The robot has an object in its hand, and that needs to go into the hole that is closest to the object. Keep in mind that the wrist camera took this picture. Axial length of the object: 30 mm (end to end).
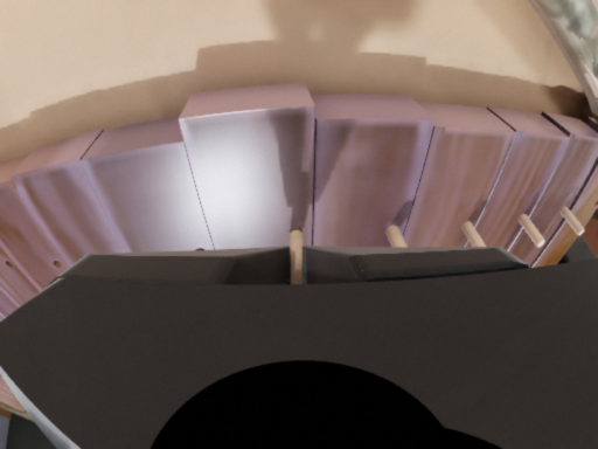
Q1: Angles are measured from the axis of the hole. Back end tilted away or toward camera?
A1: toward
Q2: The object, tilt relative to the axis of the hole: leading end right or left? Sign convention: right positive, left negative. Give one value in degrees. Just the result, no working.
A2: 6
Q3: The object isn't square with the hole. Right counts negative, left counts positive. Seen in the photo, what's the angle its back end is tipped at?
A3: 6°
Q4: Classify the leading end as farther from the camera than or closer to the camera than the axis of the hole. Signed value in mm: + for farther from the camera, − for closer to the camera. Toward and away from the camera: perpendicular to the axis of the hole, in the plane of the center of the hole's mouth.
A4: -0.6
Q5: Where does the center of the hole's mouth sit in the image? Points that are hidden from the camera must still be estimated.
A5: [296, 231]
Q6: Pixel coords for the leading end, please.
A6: [296, 234]
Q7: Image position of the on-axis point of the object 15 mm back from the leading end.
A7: [296, 264]
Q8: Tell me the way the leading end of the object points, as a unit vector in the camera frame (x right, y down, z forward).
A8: [-0.02, -0.66, 0.75]
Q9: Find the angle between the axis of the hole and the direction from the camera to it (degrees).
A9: 46
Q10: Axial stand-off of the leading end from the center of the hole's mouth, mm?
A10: 2.4 mm
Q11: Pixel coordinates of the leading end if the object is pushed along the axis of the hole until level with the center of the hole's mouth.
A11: [295, 230]
